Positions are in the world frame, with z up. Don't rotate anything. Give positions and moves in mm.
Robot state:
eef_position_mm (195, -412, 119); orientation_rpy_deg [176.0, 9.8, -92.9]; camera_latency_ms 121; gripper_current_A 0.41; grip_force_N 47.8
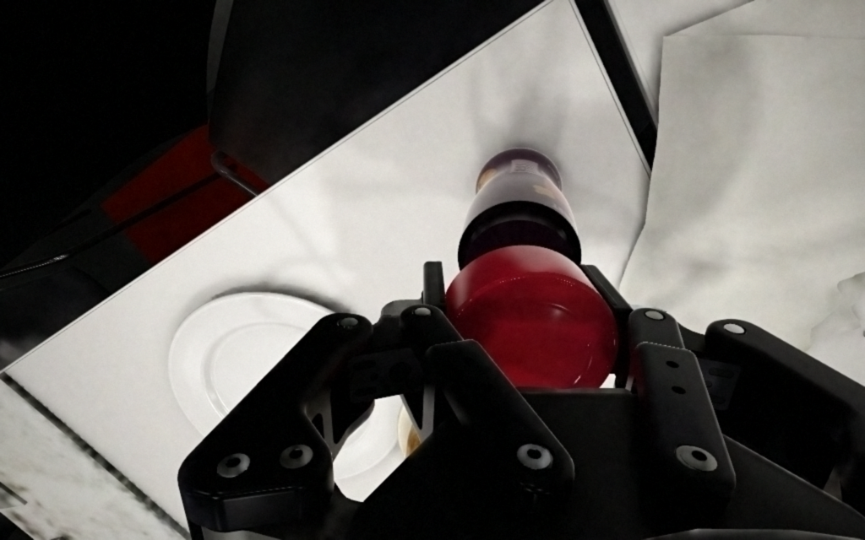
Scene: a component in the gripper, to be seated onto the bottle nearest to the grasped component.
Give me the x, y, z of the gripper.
(195, -412, 119)
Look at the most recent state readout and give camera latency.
121 ms
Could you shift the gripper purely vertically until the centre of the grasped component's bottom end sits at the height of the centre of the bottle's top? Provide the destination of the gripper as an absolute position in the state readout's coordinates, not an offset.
(195, -412, 87)
